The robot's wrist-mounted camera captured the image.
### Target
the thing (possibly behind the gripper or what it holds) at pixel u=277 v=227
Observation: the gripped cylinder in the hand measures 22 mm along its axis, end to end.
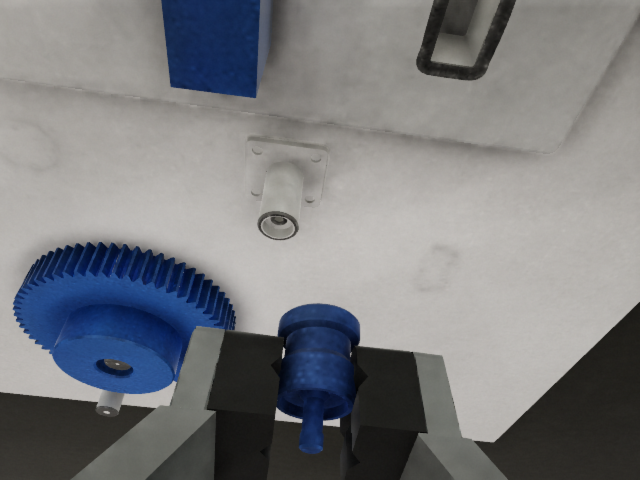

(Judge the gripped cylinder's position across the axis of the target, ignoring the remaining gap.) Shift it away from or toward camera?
Toward

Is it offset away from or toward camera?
Away

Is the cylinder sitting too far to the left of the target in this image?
No

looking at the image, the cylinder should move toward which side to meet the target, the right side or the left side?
the left side

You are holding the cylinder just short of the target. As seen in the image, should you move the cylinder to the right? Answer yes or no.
No
